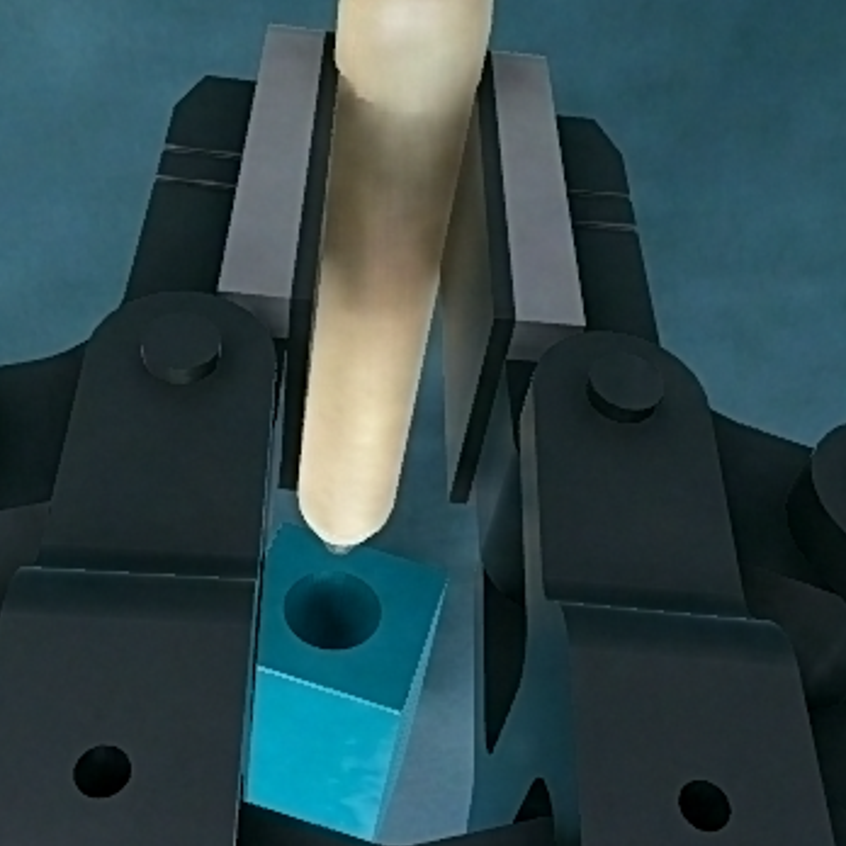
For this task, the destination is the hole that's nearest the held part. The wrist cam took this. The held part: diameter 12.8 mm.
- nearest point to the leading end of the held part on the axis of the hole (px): (339, 557)
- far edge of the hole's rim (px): (337, 570)
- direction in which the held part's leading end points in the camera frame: [-0.13, 0.60, 0.79]
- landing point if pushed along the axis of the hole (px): (331, 597)

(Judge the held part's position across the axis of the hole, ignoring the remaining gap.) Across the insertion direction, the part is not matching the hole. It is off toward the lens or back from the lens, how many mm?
Back from the lens, 2.1 mm.

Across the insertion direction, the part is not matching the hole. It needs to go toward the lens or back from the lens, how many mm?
Toward the lens, 2.1 mm.
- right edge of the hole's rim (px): (381, 615)
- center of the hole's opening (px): (332, 609)
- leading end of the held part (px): (339, 545)

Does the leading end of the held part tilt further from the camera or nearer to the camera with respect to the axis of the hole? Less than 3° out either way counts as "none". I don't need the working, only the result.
further

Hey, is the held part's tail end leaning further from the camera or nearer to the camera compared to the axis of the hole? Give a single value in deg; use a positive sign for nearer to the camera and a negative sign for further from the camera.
9
